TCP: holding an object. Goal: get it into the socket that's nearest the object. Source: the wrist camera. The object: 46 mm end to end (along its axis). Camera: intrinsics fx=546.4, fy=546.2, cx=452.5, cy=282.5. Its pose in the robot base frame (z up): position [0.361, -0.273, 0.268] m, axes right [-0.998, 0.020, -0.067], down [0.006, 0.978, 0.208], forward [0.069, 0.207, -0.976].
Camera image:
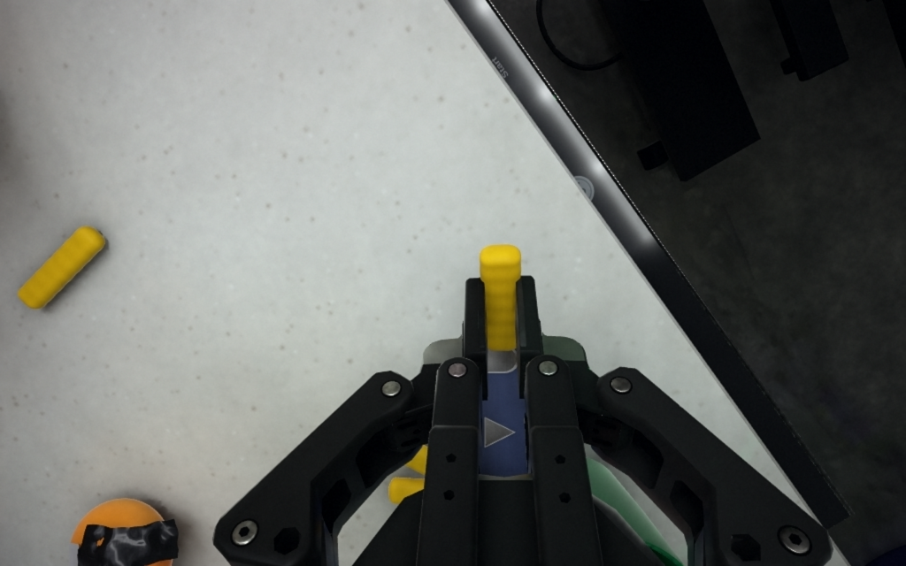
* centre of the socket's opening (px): [493, 358]
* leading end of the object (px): [501, 345]
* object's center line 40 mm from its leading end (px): [500, 262]
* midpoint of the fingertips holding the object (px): [500, 295]
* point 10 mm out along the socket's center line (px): [493, 341]
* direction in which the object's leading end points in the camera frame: [0.07, 0.76, 0.65]
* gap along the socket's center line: 10.1 mm
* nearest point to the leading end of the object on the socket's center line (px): [493, 341]
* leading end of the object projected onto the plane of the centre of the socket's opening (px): [501, 363]

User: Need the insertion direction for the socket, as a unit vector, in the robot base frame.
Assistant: [0.00, 0.88, -0.48]

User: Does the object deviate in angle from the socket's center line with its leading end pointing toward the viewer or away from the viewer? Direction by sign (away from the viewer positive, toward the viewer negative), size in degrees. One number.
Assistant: 0

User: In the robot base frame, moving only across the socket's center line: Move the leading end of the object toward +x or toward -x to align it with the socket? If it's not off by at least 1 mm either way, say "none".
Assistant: +x

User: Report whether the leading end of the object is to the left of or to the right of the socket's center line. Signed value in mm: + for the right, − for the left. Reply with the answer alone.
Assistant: 3.0

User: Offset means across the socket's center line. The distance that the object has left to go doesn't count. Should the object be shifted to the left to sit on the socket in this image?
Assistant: Yes

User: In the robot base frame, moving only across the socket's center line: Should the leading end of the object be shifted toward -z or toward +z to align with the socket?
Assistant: -z

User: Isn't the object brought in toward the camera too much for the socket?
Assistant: Yes
